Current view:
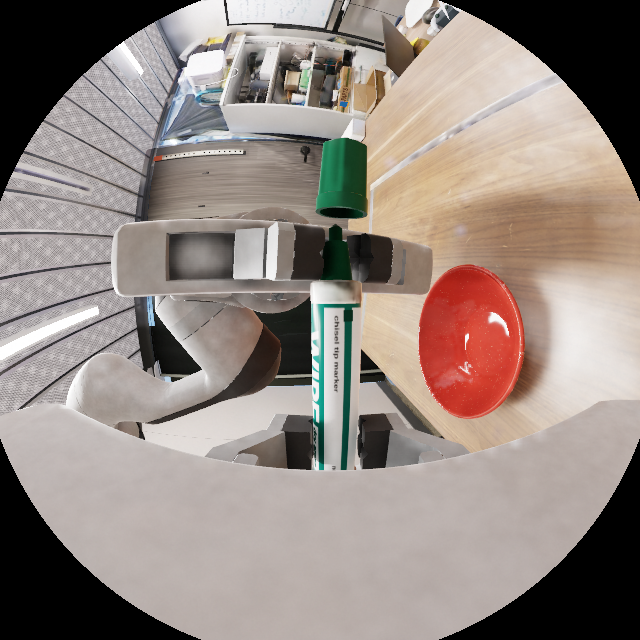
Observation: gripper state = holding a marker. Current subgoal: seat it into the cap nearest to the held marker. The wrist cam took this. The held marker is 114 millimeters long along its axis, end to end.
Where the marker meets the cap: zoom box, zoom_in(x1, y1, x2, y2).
zoom_in(270, 190, 400, 320)
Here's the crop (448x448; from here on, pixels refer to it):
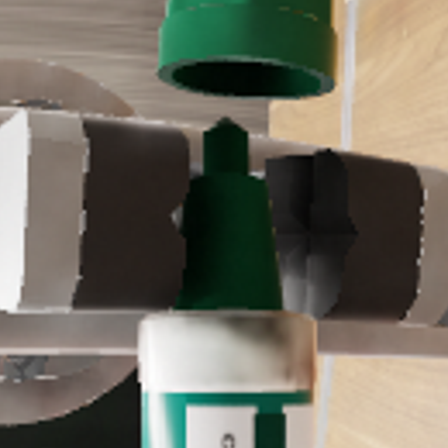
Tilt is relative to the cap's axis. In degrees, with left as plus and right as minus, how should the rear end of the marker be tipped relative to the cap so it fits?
+4°
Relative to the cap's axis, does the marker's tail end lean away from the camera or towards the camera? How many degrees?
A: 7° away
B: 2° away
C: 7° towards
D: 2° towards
C
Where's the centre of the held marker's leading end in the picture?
(225, 115)
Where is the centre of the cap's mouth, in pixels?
(246, 80)
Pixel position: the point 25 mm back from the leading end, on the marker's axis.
(228, 368)
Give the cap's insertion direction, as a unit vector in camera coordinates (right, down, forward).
[0.06, -0.98, -0.21]
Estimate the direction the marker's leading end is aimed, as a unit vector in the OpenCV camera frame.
[-0.01, -1.00, -0.09]
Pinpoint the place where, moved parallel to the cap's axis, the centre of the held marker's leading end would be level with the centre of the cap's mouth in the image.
(227, 79)
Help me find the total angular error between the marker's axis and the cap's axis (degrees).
8°
